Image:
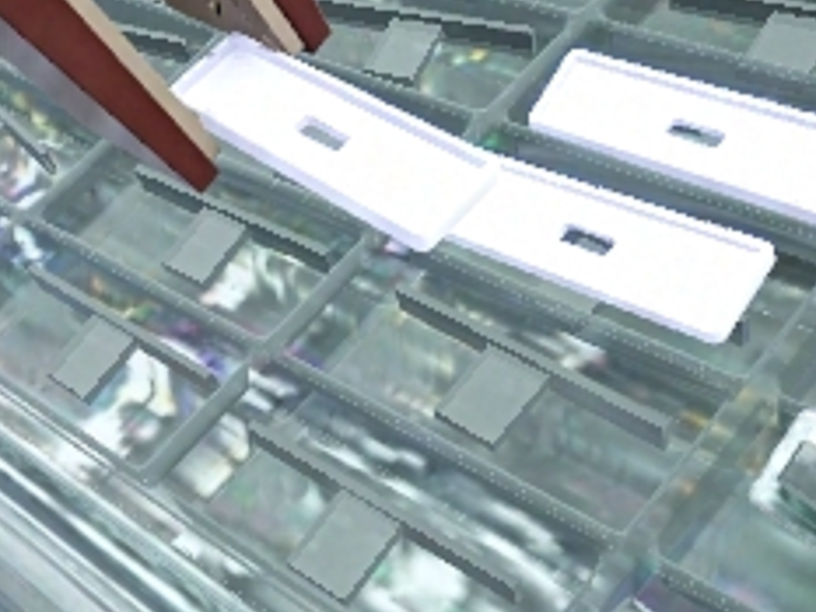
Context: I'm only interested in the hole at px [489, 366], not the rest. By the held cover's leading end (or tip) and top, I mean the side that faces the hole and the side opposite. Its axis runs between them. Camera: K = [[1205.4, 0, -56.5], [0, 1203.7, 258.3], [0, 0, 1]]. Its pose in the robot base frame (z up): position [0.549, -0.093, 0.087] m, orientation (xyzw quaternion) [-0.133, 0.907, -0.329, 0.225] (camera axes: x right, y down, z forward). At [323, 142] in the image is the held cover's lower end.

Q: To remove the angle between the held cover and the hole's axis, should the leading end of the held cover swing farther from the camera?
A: no
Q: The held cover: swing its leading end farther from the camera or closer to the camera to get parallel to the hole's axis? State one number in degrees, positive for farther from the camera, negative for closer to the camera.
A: -5
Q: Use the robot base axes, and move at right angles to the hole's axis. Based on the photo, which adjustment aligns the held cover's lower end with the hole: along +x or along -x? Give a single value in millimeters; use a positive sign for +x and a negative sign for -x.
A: -18
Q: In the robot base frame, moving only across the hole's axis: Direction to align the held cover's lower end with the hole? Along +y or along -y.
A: +y
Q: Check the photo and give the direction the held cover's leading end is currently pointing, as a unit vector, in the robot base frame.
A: [0.02, -0.09, -1.00]
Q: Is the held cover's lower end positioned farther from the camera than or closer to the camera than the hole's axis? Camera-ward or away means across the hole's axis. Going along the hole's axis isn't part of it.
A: farther
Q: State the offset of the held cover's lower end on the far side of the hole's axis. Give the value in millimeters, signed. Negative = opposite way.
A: 13
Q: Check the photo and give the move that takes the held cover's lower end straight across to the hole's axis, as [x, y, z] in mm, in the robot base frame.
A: [-17.6, 9.3, 0.0]
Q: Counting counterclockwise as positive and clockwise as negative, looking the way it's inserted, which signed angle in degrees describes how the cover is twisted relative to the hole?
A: -5°
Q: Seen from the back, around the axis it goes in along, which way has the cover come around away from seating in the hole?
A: Clockwise
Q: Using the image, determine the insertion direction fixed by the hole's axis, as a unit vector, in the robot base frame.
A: [0.00, 0.00, -1.00]
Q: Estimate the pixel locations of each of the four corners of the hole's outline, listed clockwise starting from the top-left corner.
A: [385, 235], [736, 387], [623, 534], [279, 347]
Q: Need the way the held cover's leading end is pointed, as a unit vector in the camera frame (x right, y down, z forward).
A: [0.34, 0.59, 0.74]
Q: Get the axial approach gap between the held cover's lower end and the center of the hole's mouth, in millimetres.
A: 25 mm
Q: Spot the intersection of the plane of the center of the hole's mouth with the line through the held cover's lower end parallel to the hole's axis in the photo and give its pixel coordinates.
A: [344, 286]
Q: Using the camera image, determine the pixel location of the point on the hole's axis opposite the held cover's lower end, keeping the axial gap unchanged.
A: [486, 216]
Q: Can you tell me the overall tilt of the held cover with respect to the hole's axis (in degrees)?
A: 5°
